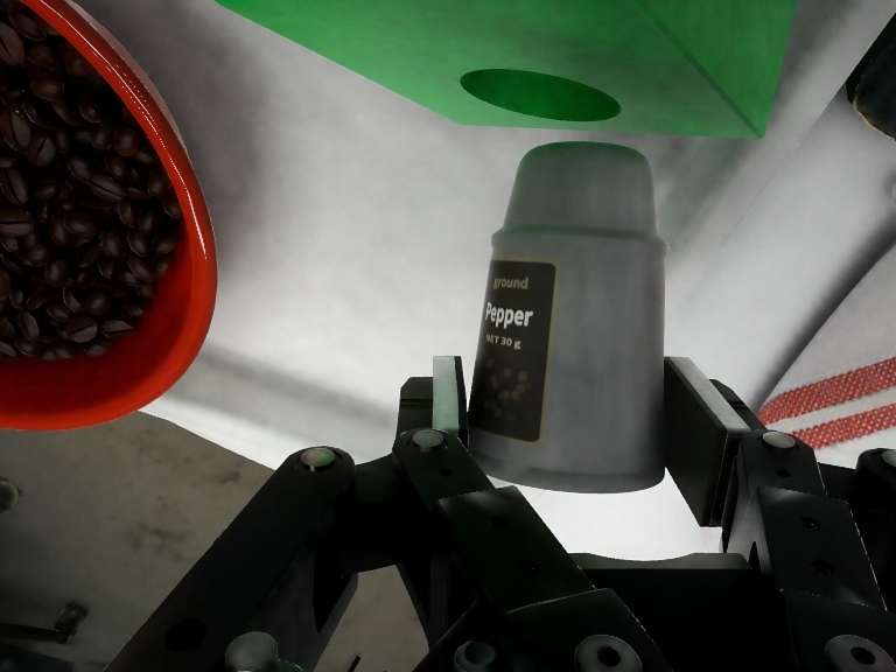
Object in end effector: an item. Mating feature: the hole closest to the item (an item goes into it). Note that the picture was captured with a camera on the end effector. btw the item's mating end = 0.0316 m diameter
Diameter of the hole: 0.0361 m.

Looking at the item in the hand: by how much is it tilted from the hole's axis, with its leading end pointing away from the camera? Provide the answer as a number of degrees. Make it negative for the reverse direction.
-1

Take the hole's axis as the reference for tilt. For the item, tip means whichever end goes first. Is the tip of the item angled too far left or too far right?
Too far left

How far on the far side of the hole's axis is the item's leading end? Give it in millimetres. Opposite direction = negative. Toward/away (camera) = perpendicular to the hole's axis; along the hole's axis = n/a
-1.2

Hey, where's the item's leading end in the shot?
[586, 149]

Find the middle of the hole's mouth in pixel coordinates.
[539, 97]

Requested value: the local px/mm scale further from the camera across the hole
1.2

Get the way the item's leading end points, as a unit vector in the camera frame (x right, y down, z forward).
[0.07, -0.99, -0.09]

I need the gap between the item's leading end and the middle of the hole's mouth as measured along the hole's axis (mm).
9.5 mm

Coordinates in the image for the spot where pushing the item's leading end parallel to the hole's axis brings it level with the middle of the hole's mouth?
[595, 106]

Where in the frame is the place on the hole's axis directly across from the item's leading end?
[530, 140]
